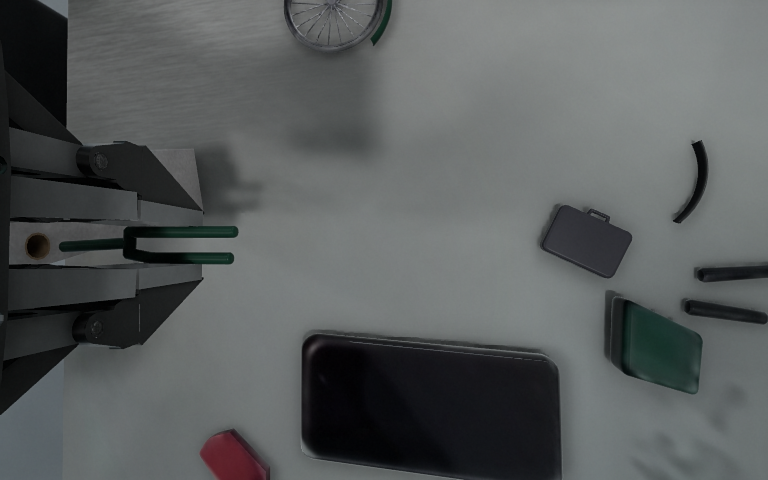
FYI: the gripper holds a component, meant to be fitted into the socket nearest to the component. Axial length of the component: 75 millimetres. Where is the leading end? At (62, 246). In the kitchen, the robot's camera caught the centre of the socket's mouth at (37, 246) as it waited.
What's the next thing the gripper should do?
Move the component 0.16 cm farther from the camera. Then push it straight in.
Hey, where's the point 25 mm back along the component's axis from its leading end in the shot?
(117, 246)
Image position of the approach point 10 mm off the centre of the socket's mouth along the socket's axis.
(59, 246)
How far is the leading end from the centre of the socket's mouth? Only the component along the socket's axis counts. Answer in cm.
1.31 cm
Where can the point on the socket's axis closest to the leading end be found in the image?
(66, 245)
